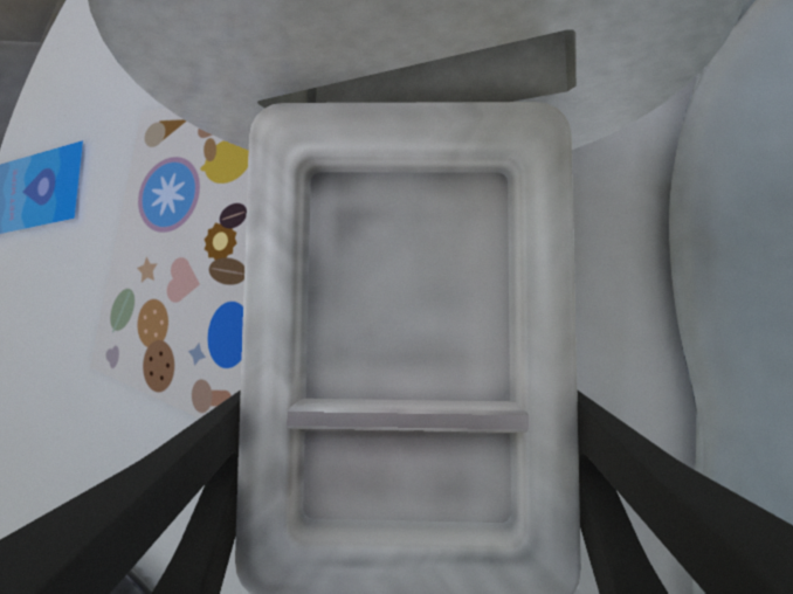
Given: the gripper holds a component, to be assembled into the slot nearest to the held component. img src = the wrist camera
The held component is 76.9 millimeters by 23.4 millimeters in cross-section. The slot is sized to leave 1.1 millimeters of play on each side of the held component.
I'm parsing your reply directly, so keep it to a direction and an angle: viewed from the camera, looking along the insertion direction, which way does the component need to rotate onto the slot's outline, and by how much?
counterclockwise 21°
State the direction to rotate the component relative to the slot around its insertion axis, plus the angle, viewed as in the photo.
counterclockwise, 21°
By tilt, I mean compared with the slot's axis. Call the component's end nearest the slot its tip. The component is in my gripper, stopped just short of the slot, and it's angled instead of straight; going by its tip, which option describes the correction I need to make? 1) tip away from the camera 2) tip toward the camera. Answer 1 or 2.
1
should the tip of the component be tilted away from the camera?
yes
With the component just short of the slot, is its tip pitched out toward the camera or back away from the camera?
Out toward the camera
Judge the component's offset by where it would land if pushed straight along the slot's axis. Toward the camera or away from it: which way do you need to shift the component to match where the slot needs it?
Toward
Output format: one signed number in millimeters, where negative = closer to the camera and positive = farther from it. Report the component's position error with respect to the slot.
2.7
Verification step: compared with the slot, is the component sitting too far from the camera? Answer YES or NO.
YES
